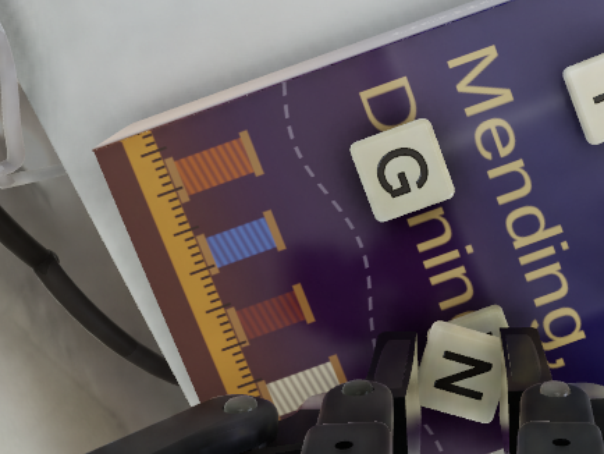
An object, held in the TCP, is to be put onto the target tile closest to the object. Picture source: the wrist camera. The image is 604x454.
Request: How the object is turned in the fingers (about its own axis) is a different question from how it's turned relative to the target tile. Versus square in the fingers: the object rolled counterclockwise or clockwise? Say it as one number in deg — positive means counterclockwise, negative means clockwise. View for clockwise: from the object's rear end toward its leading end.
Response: -17.6
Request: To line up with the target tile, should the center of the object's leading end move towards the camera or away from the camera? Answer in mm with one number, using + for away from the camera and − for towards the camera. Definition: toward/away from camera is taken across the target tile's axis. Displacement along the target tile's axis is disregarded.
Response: 0.5
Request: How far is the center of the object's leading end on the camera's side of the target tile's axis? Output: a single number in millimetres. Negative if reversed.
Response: 0.5
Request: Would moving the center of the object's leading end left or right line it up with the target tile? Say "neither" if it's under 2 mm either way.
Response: right
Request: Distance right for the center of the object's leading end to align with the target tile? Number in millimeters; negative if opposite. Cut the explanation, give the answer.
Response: 3.3
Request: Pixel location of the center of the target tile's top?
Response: [476, 356]
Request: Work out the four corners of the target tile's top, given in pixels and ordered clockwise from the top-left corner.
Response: [424, 334], [500, 306], [527, 379], [452, 407]
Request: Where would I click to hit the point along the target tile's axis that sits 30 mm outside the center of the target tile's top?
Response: [479, 402]
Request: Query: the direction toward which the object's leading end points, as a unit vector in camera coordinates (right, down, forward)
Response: [-0.04, -0.14, 0.99]
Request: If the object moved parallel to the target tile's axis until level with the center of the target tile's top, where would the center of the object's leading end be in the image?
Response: [462, 355]
